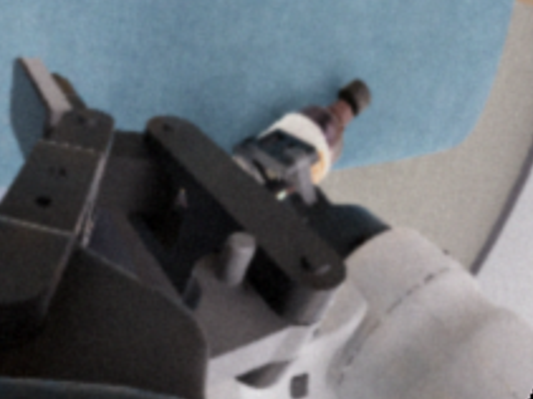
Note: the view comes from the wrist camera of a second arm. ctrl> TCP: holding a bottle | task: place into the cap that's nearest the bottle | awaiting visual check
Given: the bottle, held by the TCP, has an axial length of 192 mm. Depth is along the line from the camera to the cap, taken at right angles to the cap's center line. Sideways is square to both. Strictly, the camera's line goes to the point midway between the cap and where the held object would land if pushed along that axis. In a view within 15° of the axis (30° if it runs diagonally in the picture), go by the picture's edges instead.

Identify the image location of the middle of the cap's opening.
(347, 103)
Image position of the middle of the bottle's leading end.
(342, 111)
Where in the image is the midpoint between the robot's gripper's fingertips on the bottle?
(251, 181)
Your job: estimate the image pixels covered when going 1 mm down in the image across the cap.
1.1
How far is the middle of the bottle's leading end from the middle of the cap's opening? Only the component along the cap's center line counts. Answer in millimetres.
Unclear from this far: roughly 0 to 29 mm. A closer look would help.
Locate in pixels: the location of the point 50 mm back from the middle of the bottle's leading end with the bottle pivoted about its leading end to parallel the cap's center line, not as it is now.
(303, 140)
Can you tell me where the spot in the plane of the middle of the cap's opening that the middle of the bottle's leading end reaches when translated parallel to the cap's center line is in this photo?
(351, 104)
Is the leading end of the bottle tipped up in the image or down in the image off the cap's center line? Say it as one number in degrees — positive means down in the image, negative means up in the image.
-5
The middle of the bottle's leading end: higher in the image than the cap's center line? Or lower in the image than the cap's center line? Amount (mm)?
Hard to tell from this view: somewhere between 4.0 mm higher and 6.0 mm lower. A closer look or another angle would help.
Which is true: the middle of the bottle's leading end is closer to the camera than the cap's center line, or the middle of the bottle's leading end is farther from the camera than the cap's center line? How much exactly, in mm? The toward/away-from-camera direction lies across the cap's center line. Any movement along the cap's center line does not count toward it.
Can't tell exactly from this view: probably between 9.0 mm closer and 9.0 mm farther. I'd look again from closer, or from another side.
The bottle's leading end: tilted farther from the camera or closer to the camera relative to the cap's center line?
farther
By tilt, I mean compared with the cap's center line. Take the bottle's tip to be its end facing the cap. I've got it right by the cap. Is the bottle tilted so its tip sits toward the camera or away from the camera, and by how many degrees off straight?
Tip away from the camera, 8°
